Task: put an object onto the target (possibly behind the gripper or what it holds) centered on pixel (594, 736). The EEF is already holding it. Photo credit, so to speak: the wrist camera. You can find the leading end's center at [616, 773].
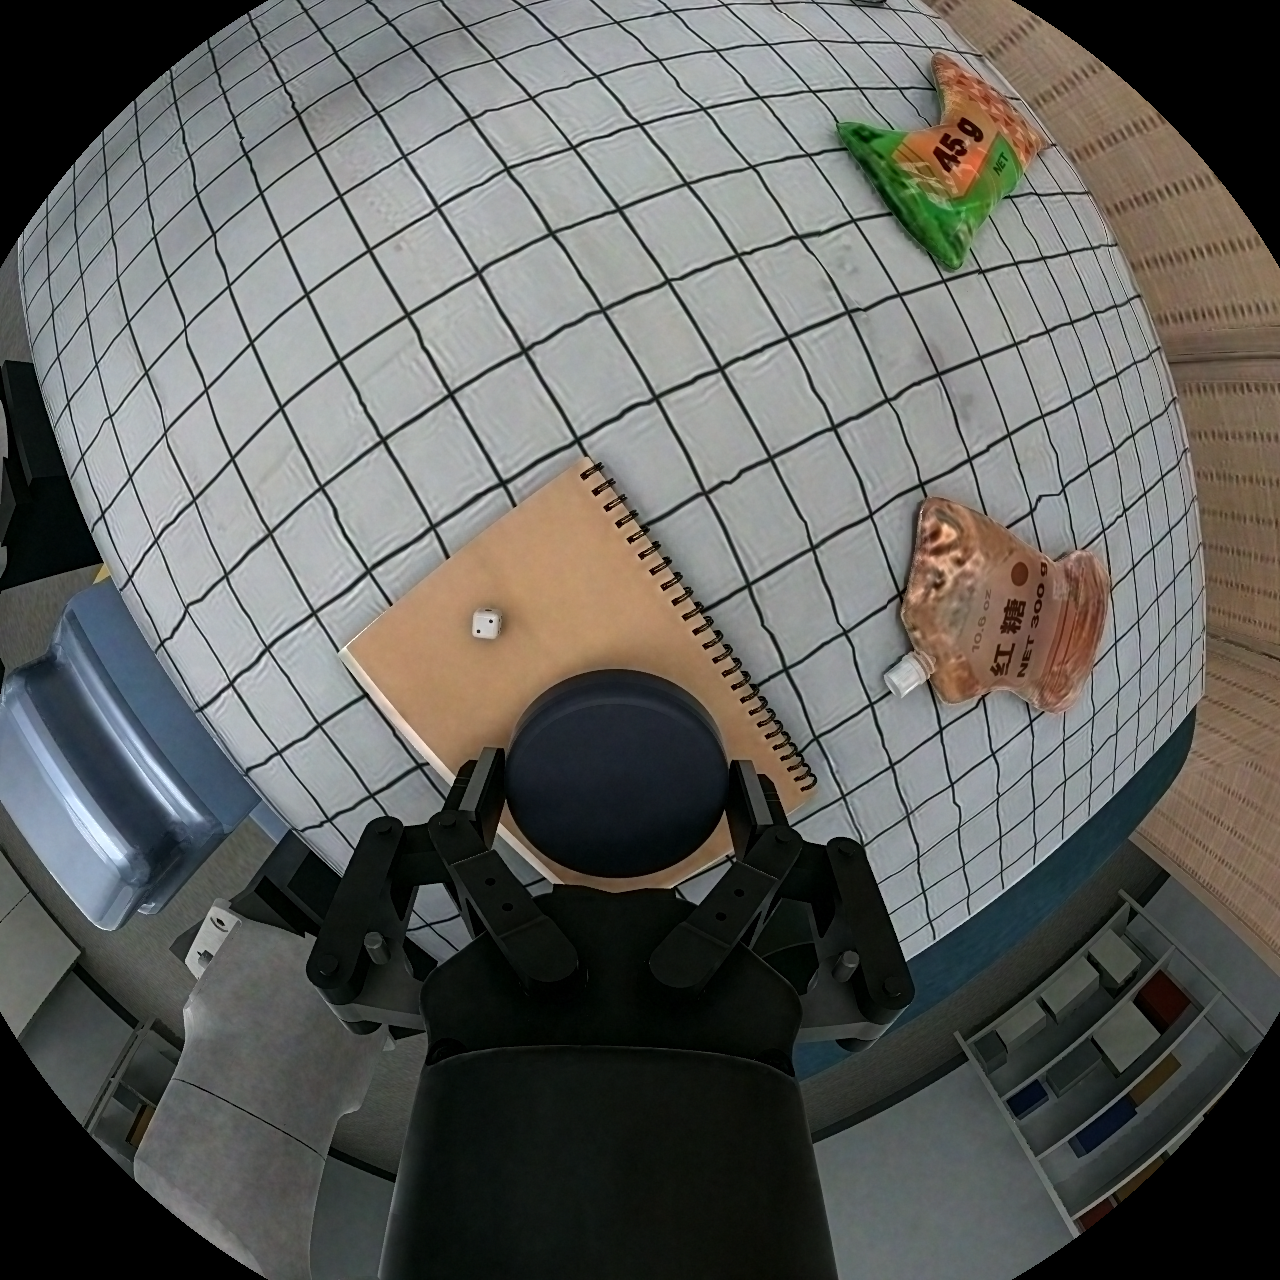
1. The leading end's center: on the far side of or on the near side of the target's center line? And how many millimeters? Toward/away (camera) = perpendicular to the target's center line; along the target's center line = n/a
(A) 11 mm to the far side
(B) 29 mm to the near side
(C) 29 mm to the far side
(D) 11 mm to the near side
D
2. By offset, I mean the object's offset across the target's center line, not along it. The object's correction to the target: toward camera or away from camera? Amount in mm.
Away from camera, 11 mm.
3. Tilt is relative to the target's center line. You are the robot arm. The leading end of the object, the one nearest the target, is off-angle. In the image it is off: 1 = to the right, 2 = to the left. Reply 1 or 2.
1
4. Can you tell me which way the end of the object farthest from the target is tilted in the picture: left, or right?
Left
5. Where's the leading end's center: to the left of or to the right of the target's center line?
Right
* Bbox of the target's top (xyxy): [335, 445, 825, 927]
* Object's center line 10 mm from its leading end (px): [616, 787]
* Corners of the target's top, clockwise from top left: [335, 655], [592, 445], [825, 792], [601, 927]
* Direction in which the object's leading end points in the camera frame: [-0.03, -0.27, 0.96]
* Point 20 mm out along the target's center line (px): [594, 757]
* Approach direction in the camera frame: [-0.10, -0.27, 0.96]
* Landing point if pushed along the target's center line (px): [610, 714]
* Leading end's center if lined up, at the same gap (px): [596, 799]
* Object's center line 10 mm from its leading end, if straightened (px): [618, 787]
